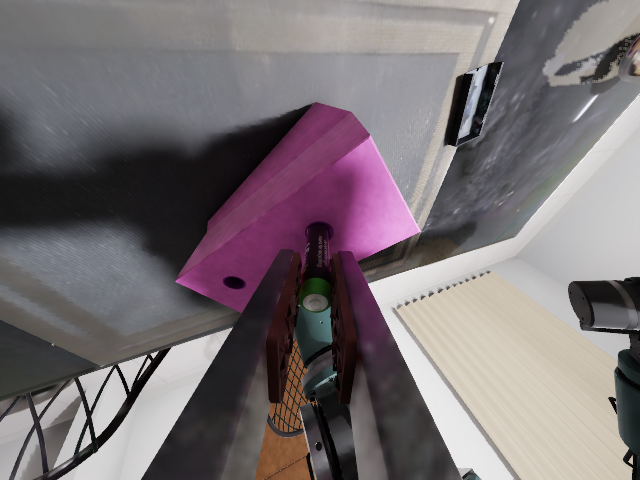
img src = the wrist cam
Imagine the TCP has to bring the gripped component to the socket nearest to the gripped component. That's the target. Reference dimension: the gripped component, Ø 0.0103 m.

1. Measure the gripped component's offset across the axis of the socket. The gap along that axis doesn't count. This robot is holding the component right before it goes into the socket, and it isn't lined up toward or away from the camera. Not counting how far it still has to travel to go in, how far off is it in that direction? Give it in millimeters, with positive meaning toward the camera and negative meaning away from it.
+1.7 mm

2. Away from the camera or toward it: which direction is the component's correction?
Away from the camera.

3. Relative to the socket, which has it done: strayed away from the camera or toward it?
toward

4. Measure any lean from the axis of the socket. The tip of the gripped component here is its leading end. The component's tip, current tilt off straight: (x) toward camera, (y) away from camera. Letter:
y

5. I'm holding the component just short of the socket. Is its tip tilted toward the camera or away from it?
Away from the camera.

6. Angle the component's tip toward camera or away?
toward

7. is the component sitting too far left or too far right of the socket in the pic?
too far left

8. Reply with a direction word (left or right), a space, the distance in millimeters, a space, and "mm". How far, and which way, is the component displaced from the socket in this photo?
left 0.9 mm
